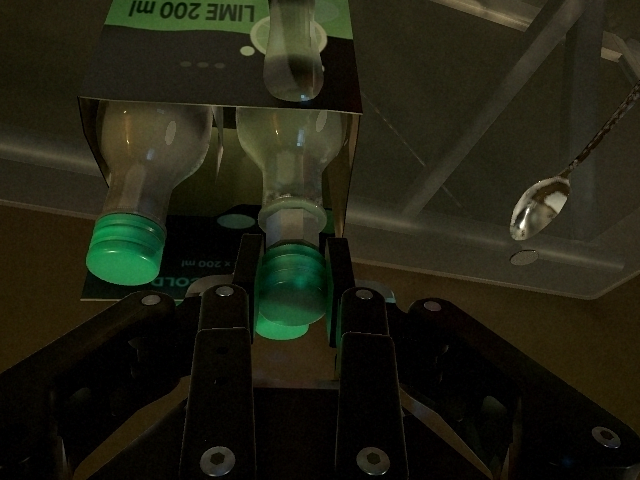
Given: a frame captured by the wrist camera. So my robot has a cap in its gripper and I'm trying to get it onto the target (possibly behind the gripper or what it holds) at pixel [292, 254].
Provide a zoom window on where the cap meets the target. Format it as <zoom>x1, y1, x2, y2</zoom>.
<zoom>220, 190, 360, 330</zoom>
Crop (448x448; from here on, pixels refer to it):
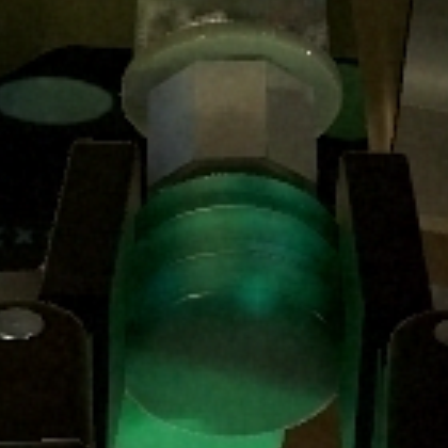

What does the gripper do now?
Swing the cap's back end 14° away from the camera, pivoting on its leading end. Move the cap 1.9 mm toward the camera. Then guide it straight on.

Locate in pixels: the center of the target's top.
[233, 205]

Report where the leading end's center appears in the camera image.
[233, 255]

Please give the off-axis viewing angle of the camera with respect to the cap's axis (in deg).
46

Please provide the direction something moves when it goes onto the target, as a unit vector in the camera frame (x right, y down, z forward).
[-0.03, -0.83, 0.56]

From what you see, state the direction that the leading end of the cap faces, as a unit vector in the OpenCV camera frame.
[-0.04, -0.67, 0.74]

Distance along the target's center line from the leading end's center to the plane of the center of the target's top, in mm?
5.4 mm

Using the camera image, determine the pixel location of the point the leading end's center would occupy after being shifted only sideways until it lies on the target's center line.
[233, 246]

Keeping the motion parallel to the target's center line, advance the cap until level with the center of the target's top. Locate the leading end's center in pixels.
[233, 214]

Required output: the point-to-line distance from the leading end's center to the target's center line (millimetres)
1.9
